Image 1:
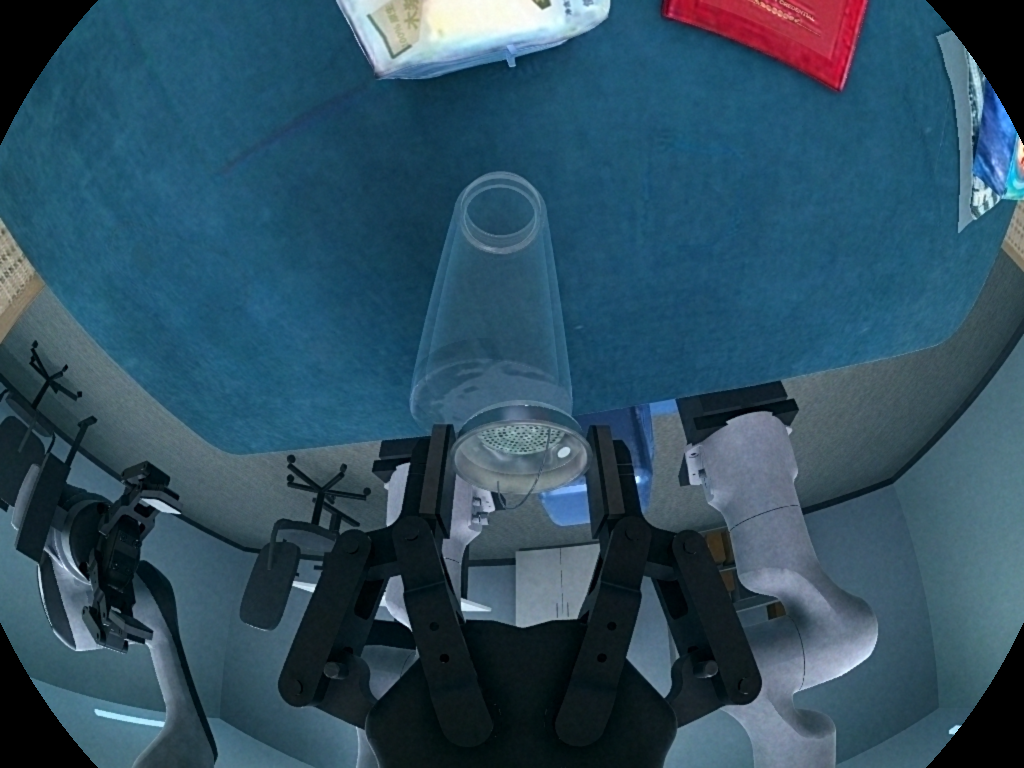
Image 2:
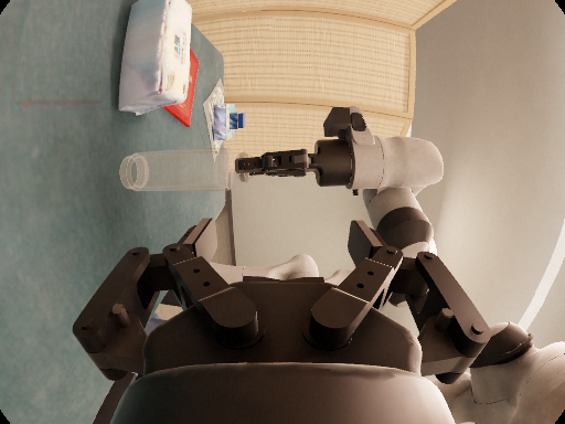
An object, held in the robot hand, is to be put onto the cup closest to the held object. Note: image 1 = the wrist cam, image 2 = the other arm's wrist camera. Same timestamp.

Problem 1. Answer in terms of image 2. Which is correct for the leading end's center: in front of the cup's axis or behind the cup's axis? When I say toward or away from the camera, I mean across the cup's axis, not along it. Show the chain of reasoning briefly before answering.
Image 2: leading end at (237, 167), cup at (229, 169)
Image 1: leading end at (520, 429), cup at (490, 414)
Let g be the gap along the axis, d the offset away from image 2's camera, and s the offset downward in image 2
s ≈ -2.5 mm
In image 2 it looks 12.1 mm out along the axis: 0.97 g + 0.22 d = 12.1
In image 1 it looks 11.7 mm across the axis (right is positive): 0.99 d + 0.16 s = 11.7
Solving: g = 9.7 mm, d = 12.2 mm
Final answer: behind

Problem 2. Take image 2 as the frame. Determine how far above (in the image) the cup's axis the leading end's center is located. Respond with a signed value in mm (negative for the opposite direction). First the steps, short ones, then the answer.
Leading end at (237, 167), cup at (229, 169)
Gap along the axis ≈ 9.6 mm
Pushed straight on, it lands at (231, 167)
Its miss has a component of 1.6 px toward the top of the picture
Scale that way ≈ 0.63 px/mm
Offset = 1.6 / 0.63 = 2.5 mm
Final answer: 2.5

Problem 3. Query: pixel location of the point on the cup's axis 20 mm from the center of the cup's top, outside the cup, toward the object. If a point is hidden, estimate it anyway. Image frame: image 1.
(488, 458)

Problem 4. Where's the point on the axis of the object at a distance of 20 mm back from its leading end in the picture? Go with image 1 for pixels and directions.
(521, 476)

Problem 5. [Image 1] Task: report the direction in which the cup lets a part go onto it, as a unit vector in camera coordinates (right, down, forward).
[0.00, -0.78, 0.63]

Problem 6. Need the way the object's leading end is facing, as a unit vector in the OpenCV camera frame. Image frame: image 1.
[0.00, -0.75, 0.67]

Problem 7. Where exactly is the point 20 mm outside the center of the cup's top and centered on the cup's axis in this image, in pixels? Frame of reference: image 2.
(242, 169)

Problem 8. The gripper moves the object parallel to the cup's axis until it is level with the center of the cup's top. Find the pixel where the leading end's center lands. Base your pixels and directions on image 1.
(520, 409)
